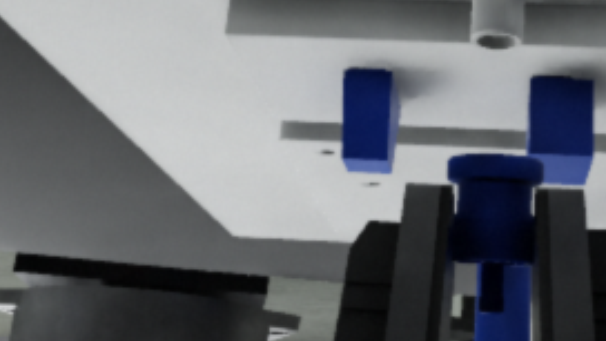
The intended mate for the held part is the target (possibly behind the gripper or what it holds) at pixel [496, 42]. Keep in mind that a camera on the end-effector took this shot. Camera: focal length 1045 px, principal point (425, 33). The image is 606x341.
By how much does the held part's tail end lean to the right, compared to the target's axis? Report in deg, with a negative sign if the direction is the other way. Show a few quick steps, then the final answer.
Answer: Leading end at (495, 159)
20 mm back along its center line: (491, 296)
If it were straight, that would be at (490, 295)
The difference has a component of 1.4 px to the right
At about 6.94 px/mm, that's 1.4 / 6.94 = 0.2 mm
Its tail end leans asin(0.2 / 20) = 1° that way, so its leading end points to the left
Final answer: +1
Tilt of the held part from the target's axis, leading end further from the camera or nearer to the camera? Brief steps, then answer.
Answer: Leading end at (495, 159)
20 mm back along its center line: (491, 296)
If it were straight, that would be at (490, 295)
The difference has a component of 3.3 px further from the camera
At about 1.11 px/mm, that's 3.3 / 1.11 = 3.0 mm
Its tail end leans asin(3.0 / 20) = 9° that way, so its leading end points nearer to the camera
Final answer: nearer
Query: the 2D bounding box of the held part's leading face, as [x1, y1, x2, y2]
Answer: [447, 153, 543, 166]
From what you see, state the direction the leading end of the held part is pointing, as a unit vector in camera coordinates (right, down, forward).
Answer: [0.04, -0.97, 0.25]
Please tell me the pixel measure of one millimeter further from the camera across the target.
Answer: 2.4
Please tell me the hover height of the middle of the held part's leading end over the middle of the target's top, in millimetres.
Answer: 19.2 mm
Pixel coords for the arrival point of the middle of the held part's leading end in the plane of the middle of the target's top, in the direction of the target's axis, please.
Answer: (500, 42)
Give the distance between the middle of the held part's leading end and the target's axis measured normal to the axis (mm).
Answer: 0.5 mm
